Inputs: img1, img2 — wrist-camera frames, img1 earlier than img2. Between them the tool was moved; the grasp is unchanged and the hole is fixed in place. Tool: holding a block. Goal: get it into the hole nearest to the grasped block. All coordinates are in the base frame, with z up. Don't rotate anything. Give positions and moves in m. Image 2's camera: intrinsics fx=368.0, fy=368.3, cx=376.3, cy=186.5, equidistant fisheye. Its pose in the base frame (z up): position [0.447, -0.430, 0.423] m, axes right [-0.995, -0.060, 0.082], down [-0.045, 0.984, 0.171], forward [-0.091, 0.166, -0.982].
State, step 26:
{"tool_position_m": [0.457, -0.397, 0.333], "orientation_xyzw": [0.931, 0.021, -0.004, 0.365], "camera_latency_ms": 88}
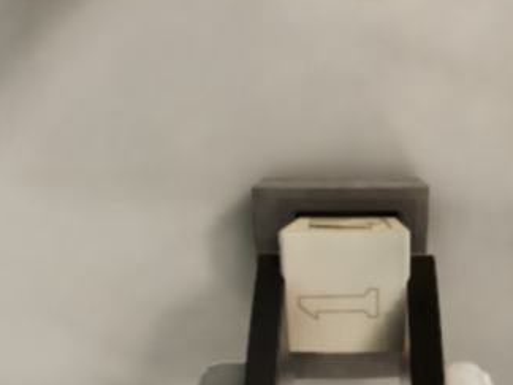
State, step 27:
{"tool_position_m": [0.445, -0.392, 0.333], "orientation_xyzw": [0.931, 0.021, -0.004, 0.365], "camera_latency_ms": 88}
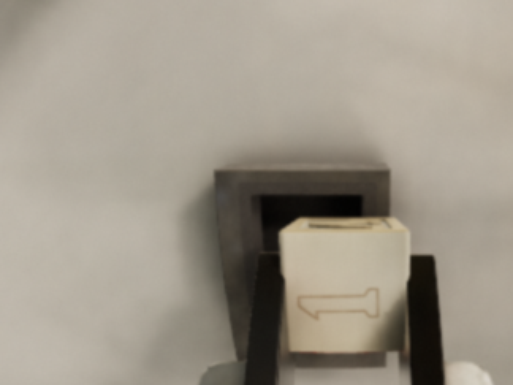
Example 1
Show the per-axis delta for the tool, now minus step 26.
[-0.012, 0.005, 0.000]
